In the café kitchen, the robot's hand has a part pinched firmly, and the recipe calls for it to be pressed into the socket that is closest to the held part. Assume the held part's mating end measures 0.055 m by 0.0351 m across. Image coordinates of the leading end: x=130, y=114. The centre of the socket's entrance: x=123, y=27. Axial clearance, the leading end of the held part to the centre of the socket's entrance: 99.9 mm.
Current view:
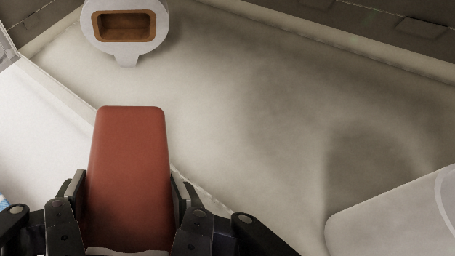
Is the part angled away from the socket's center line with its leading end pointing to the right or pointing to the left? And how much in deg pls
left, 1 degree
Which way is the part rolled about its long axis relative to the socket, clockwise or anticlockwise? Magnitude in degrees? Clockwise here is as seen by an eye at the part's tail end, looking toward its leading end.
clockwise, 1 degree
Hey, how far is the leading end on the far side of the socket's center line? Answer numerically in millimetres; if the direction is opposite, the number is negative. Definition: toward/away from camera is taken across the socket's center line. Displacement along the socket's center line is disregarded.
9.9
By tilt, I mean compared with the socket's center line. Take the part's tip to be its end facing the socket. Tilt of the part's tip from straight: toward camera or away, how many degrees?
Away, 6°
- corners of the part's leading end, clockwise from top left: x=100, y=103, x=160, y=104, x=158, y=124, x=104, y=122
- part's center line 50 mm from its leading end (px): x=128, y=176
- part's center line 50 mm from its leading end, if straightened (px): x=126, y=178
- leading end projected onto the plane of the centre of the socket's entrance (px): x=134, y=34
